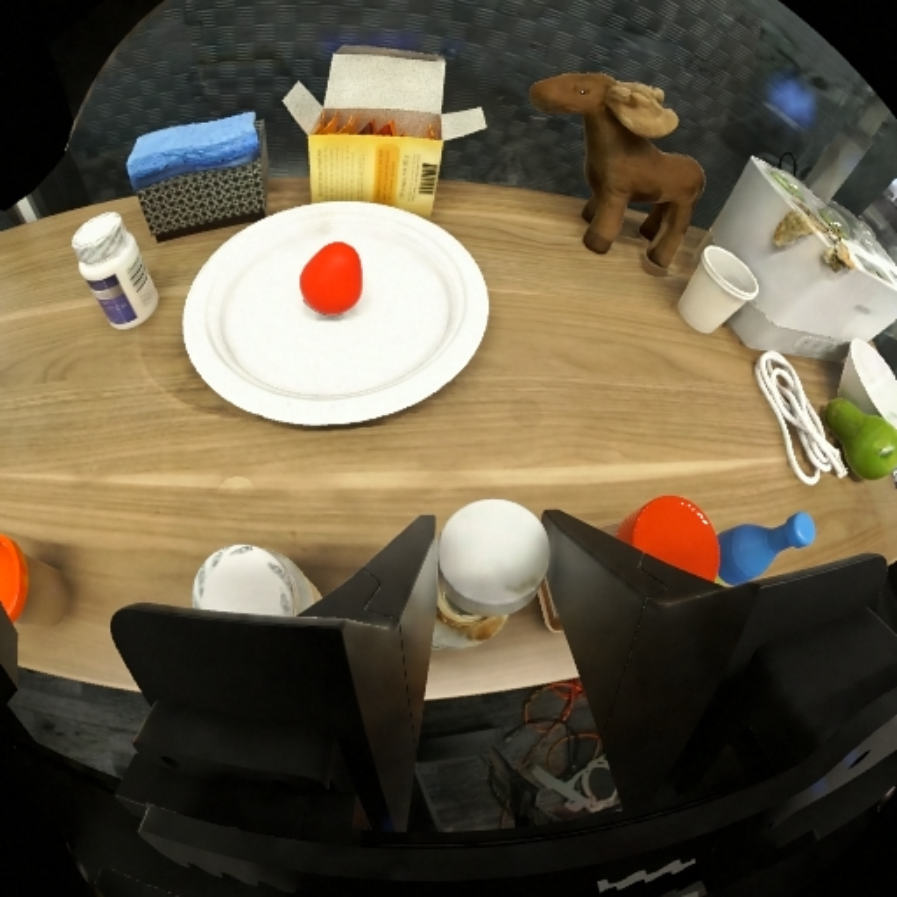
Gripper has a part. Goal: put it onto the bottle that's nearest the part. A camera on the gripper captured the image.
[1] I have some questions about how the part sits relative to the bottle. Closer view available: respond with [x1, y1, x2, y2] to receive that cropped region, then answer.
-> [410, 500, 590, 680]
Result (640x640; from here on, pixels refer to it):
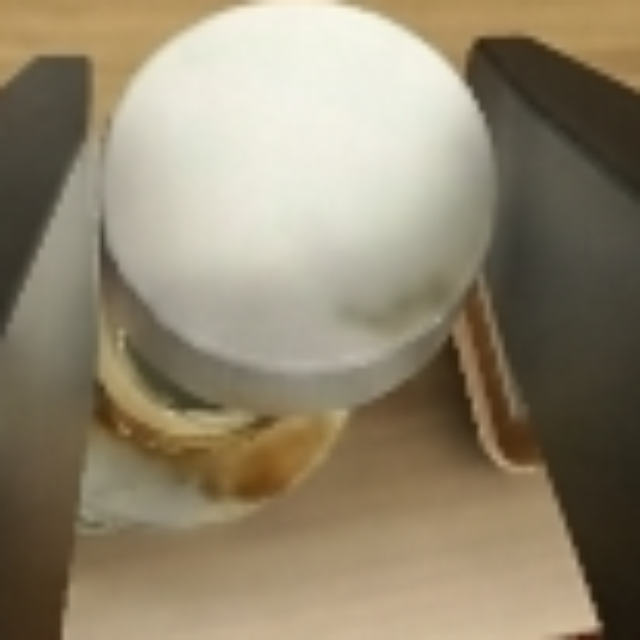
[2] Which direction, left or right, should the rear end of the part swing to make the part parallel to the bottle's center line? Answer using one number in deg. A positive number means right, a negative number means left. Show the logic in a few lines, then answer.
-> Leading end at (287, 231)
10 mm back along its center line: (298, 180)
If it were straight, that would be at (325, 202)
The difference has a component of 25.5 px left
At about 14.91 px/mm, that's 25.5 / 14.91 = 1.7 mm
Its rear end leans asin(1.7 / 10) = 10° that way, so its leading end points right
Final answer: 10
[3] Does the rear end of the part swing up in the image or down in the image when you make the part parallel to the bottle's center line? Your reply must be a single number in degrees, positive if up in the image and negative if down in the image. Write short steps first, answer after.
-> Leading end at (287, 231)
10 mm back along its center line: (298, 180)
If it were straight, that would be at (325, 202)
The difference has a component of 22.5 px up in the image
At about 14.98 px/mm, that's 22.5 / 14.98 = 1.5 mm
Its rear end leans asin(1.5 / 10) = 9° that way, so its leading end points down in the image
Final answer: -9
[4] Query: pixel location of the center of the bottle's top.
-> (218, 312)
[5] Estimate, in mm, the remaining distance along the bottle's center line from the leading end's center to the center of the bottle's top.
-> Hard to tell when looking along the axis: about 36 to 52 mm. A side view would help.
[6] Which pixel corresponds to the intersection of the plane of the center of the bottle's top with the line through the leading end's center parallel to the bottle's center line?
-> (182, 311)
